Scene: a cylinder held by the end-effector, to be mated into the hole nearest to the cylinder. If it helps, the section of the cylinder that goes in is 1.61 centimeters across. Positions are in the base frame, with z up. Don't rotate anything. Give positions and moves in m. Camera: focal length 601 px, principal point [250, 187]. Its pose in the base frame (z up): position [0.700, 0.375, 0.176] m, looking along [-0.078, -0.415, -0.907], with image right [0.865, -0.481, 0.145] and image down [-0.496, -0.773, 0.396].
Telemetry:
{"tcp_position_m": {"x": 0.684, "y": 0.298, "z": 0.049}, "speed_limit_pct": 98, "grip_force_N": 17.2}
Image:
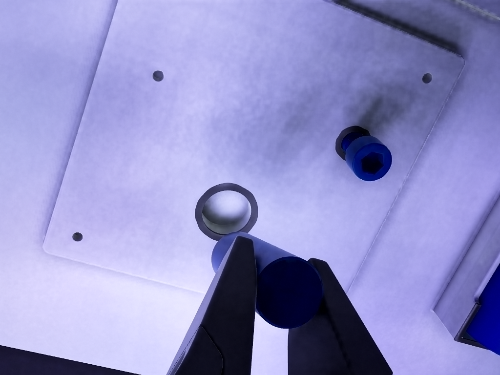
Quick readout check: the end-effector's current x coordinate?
0.684 m
